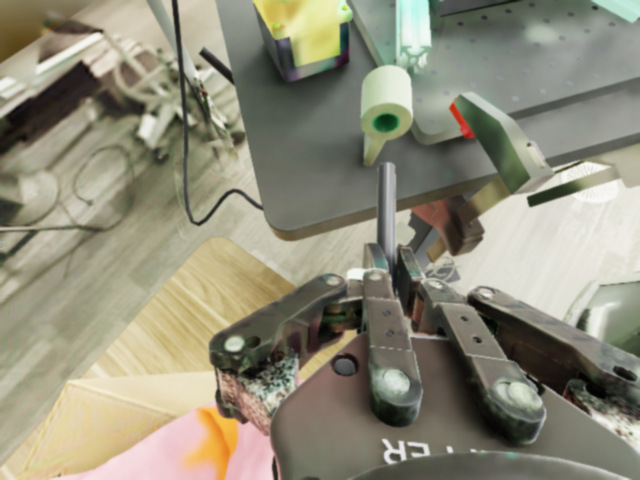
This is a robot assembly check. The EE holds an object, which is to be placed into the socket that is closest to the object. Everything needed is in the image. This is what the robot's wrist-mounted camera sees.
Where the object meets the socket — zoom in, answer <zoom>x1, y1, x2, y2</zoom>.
<zoom>290, 80, 440, 230</zoom>
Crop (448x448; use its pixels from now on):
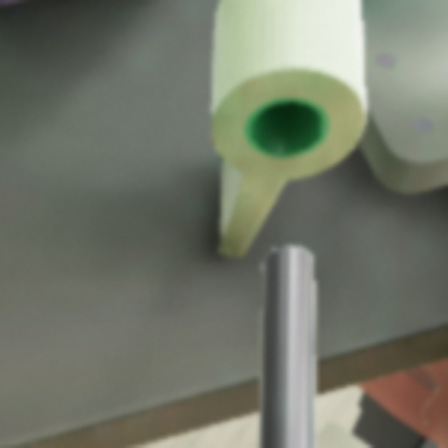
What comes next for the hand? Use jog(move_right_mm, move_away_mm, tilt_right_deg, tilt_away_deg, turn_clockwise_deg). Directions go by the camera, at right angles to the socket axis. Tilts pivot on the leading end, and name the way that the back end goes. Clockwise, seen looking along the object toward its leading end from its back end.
jog(-0.2, -3.3, 0, 1, 0)
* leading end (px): [288, 257]
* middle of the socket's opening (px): [286, 129]
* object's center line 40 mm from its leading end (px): [288, 417]
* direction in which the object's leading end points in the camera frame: [0.09, -0.91, 0.39]
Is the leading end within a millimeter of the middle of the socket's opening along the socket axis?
no
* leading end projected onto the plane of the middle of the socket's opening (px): [287, 139]
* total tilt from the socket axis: 1°
